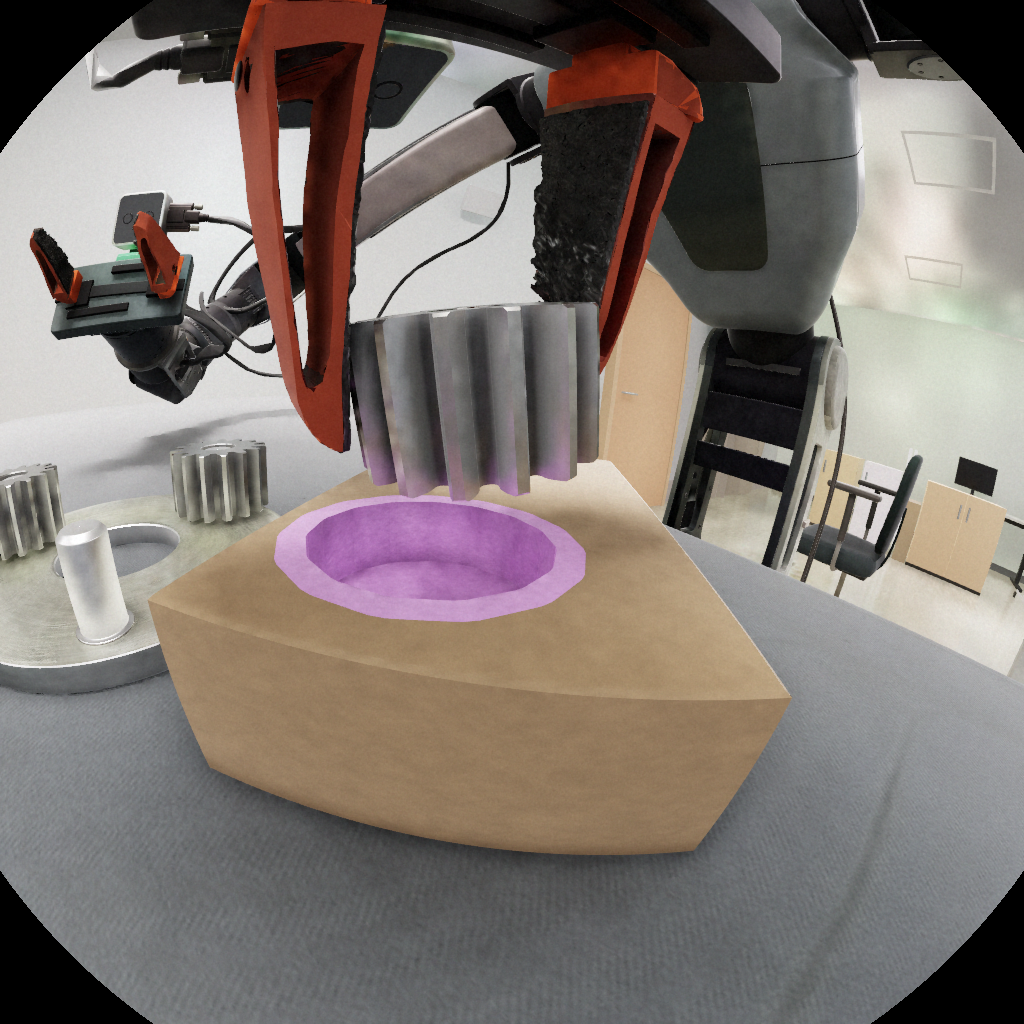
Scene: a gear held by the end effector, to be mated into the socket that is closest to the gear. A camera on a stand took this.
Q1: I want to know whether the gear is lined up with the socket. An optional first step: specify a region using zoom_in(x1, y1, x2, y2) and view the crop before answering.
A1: zoom_in(240, 200, 780, 740)
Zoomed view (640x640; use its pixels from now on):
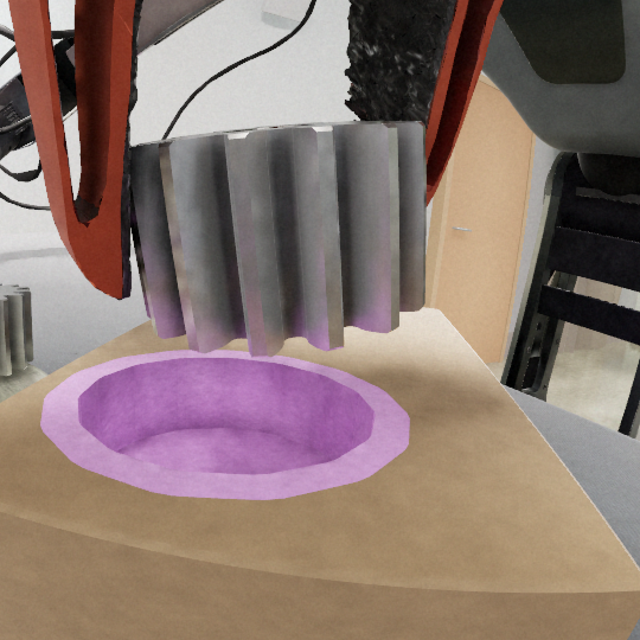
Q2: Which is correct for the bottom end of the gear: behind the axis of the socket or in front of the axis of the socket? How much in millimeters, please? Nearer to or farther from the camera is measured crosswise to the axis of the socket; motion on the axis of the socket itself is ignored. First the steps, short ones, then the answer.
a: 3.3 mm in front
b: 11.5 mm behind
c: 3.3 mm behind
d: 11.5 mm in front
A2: Leading end at [286, 295], socket at [226, 400]
Gap along the axis ≈ 16.4 mm
Pushed straight in, it lands at [277, 396]
Its miss has a component of 7.4 px away from the viewer
Scale that way ≈ 2.27 px/mm
Offset = 7.4 / 2.27 = 3.3 mm
Final answer: c
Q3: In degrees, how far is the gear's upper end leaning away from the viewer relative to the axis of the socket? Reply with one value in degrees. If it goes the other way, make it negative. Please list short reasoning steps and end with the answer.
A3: If it were straight, the gear would be seen about 81° from end-on
It's seen about 70° from end-on
Its upper end leans 81 - 70 = 11° toward the viewer, so its leading end points away from the viewer
Final answer: -11
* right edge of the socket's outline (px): [373, 409]
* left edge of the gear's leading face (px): [151, 309]
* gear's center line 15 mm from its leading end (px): [277, 198]
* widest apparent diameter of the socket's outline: 297 px
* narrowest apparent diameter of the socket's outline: 115 px
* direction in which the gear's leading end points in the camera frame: [0.06, 0.88, 0.48]
